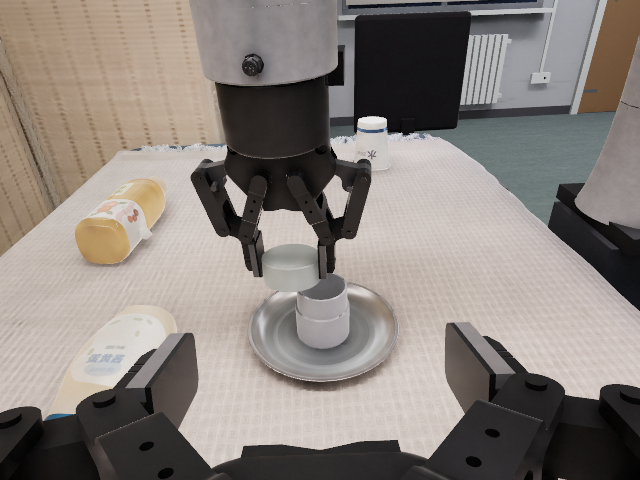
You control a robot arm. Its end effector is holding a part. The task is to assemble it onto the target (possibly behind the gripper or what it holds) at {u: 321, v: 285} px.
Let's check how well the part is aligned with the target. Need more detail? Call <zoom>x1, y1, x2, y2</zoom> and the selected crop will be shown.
<zoom>220, 180, 400, 360</zoom>
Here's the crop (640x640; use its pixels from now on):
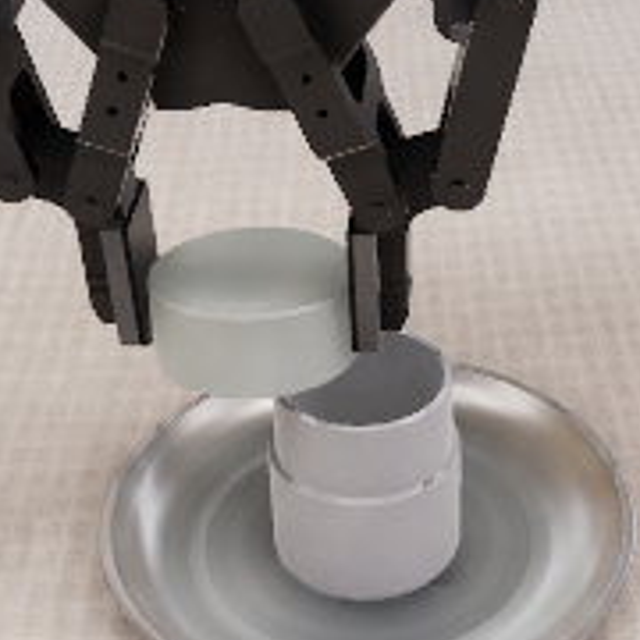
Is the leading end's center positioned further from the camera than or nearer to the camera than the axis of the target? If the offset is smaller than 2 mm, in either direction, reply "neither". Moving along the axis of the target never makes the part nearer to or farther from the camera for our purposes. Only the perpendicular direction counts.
Further
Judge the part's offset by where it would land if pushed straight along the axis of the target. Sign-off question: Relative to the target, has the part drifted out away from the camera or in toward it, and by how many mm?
Out away from the camera, 9 mm
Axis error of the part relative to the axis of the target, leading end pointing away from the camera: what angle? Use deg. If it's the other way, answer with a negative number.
-6
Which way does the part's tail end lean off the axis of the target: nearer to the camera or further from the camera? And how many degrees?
6° further
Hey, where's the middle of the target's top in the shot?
(361, 374)
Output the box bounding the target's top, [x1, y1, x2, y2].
[272, 324, 450, 429]
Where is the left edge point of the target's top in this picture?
(270, 380)
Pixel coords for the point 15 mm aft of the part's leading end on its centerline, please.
(254, 294)
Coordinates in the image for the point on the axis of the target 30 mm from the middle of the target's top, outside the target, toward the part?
(358, 272)
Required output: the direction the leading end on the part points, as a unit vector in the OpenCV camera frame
[0.02, 0.92, 0.40]
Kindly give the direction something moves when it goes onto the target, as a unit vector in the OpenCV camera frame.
[0.03, 0.87, 0.50]
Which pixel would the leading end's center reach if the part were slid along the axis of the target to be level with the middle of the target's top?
(258, 360)
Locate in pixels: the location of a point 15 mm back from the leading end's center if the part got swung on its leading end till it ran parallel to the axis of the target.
(253, 297)
